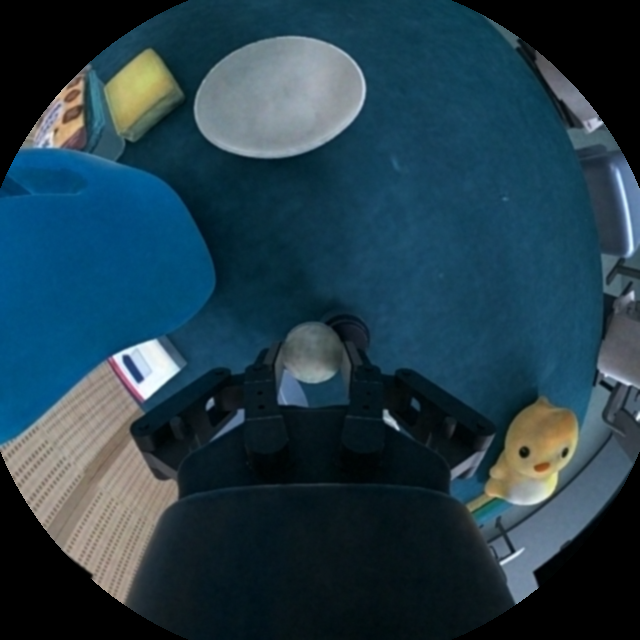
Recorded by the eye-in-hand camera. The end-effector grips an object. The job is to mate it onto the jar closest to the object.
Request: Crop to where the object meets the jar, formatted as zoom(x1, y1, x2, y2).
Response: zoom(230, 270, 430, 470)
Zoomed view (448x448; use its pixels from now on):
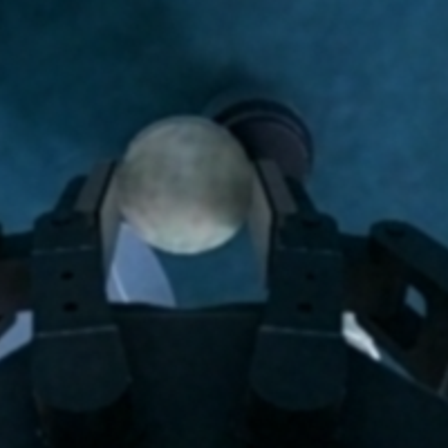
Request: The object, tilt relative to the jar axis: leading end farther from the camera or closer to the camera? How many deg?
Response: 8 degrees farther
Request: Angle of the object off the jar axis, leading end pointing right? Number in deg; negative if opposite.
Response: -2
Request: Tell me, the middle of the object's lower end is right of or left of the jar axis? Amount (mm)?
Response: 23.5 mm left
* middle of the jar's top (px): (259, 169)
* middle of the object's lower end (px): (185, 180)
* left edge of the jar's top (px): (206, 176)
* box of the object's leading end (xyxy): [120, 115, 250, 240]
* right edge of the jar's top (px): (312, 161)
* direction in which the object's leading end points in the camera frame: [-0.03, -0.15, 0.99]
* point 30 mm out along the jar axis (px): (272, 212)
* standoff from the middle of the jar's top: 8.0 mm
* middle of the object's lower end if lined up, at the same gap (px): (262, 179)
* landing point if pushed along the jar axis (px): (185, 170)
